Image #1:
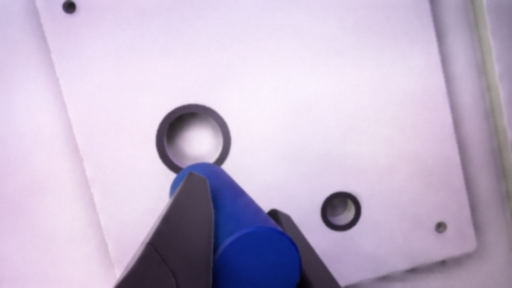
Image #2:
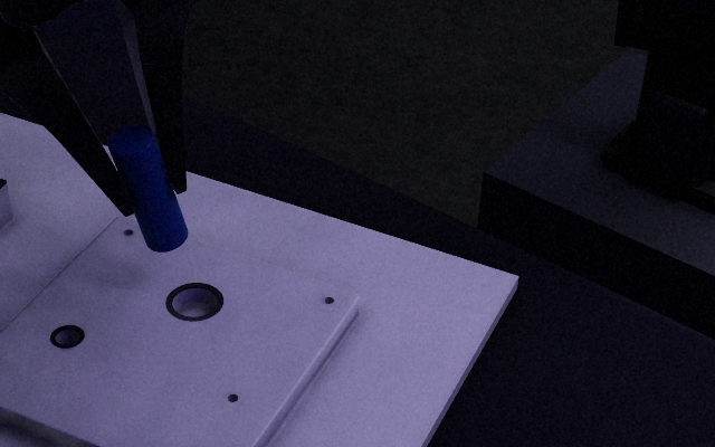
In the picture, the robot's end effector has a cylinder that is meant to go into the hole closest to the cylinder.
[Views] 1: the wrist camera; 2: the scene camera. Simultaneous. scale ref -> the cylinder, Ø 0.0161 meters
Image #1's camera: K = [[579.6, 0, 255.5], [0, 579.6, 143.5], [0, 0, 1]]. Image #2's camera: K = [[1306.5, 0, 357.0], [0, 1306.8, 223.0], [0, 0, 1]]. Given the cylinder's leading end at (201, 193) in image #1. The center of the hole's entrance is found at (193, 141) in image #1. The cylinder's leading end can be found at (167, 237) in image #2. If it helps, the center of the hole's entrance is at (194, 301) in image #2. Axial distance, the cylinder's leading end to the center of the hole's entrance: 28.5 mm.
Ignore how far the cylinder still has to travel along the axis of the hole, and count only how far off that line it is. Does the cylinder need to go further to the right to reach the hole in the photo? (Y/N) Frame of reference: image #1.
N

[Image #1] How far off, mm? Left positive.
-2.9 mm

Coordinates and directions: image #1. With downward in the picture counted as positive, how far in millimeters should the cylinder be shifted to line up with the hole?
-9.4 mm

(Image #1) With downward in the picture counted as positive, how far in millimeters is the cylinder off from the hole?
+9.4 mm

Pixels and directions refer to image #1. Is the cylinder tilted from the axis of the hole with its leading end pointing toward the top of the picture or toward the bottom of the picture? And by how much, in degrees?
4° up

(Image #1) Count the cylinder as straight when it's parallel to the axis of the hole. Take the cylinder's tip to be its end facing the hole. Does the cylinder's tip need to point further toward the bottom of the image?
Yes

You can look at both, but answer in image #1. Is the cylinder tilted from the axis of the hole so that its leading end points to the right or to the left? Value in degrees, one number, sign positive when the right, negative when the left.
-12
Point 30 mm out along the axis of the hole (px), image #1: (189, 157)
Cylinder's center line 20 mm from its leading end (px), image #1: (219, 218)
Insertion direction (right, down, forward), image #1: [-0.07, -0.13, 0.99]
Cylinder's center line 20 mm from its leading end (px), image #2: (153, 199)
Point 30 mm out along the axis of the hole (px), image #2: (190, 240)
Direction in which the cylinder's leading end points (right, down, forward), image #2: [0.15, 0.69, 0.71]
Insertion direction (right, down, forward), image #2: [-0.03, 0.78, 0.62]
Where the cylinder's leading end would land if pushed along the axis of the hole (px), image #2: (171, 294)
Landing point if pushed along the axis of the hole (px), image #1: (203, 172)

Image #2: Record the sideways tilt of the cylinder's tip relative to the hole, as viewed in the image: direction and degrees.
Right, 11°

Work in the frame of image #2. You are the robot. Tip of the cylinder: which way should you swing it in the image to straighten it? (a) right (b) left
b

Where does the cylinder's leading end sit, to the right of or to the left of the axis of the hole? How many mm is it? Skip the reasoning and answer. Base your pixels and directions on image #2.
8.4 mm left

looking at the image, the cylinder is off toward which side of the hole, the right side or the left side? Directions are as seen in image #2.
the left side
